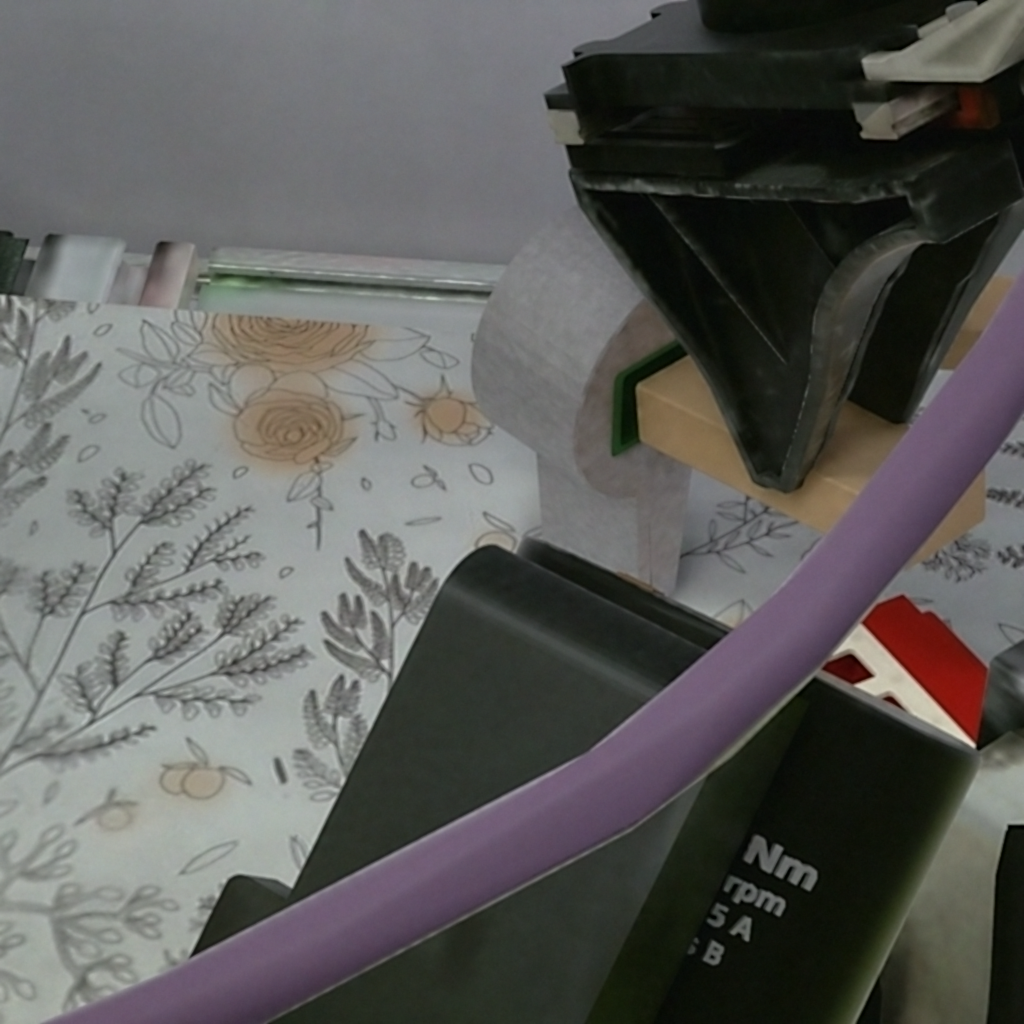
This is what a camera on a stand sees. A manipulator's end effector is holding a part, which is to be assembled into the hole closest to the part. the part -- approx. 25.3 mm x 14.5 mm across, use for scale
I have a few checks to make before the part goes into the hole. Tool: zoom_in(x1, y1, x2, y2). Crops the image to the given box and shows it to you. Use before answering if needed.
zoom_in(510, 140, 1020, 650)
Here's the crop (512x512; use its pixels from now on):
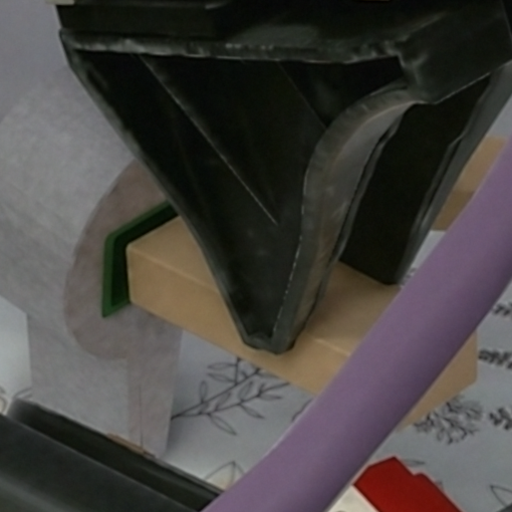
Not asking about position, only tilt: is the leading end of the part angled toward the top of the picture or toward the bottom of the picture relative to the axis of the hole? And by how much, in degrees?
6 degrees down
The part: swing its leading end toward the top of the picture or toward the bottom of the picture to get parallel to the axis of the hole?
up
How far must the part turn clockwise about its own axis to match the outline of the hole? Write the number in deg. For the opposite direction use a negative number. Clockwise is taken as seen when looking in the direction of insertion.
-1
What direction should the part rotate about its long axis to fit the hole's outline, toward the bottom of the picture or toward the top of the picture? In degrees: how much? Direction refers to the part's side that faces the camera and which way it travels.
1 degree down
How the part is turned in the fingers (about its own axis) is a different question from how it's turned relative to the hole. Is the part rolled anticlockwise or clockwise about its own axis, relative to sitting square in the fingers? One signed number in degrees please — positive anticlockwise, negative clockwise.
-1
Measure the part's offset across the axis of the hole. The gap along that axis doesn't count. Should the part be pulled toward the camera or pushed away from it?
pushed
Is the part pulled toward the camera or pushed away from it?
pulled
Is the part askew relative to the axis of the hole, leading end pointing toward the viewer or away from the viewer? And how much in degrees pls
8 degrees away
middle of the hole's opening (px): (162, 243)
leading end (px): (169, 249)
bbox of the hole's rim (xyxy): [110, 178, 213, 309]
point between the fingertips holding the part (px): (354, 324)
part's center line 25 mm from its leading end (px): (254, 290)
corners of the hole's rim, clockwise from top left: (113, 237), (213, 178), (208, 249), (110, 309)
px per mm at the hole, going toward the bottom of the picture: 4.7
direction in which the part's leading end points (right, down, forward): [-0.66, -0.36, 0.65]
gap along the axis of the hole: 0.0028 m
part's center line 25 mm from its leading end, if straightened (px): (255, 305)
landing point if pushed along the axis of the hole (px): (160, 243)
